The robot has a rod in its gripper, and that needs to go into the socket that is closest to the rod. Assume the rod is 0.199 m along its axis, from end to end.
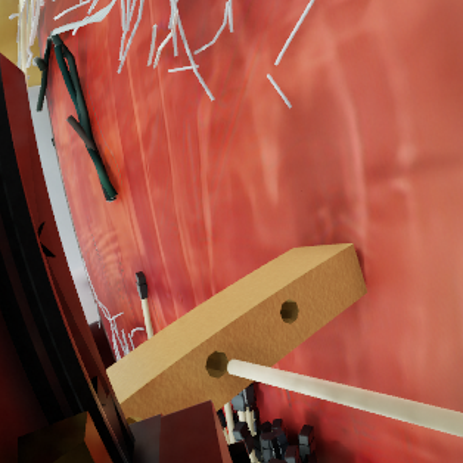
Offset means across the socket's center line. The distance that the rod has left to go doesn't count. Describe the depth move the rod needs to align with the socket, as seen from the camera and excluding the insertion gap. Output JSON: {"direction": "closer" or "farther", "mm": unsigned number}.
{"direction": "closer", "mm": 1.5}

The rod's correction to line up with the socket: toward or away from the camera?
Toward
